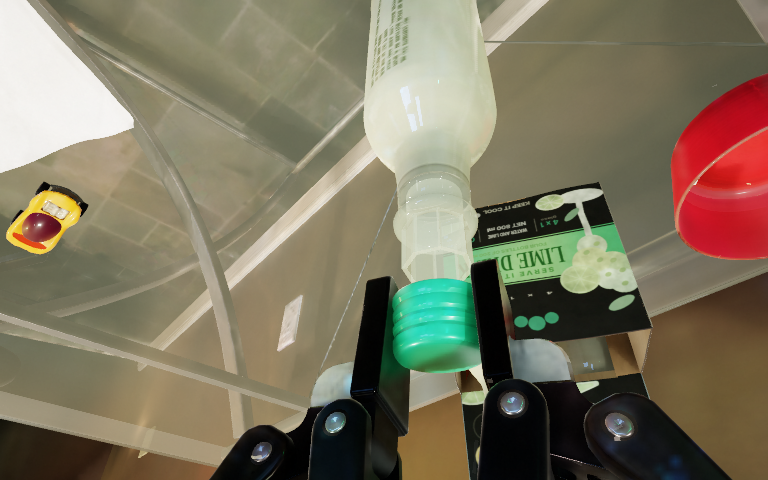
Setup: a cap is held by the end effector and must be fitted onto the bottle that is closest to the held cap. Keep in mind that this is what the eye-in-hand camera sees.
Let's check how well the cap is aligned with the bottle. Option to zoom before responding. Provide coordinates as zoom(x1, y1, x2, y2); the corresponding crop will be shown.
zoom(320, 240, 520, 440)
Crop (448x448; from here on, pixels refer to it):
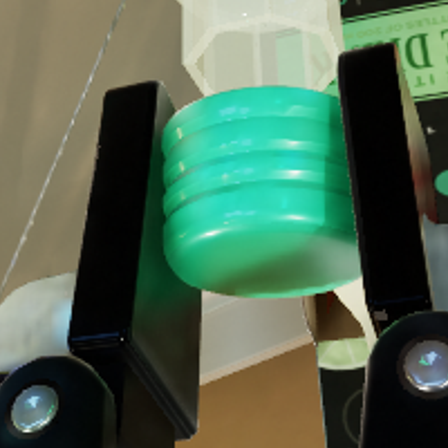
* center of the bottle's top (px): (264, 64)
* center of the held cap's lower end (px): (264, 131)
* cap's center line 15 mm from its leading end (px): (271, 246)
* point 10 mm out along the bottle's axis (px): (267, 131)
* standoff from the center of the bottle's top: 7 mm
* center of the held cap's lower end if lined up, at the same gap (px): (266, 111)
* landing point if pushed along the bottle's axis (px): (262, 85)
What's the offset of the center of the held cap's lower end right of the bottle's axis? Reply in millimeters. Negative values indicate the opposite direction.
0
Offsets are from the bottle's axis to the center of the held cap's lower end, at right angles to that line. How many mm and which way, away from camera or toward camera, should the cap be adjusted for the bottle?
4 mm toward the camera.
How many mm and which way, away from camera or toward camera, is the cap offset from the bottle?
4 mm away from the camera.
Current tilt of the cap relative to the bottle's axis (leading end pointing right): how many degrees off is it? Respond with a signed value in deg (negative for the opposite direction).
-0.4
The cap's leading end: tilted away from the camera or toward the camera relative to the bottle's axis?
toward
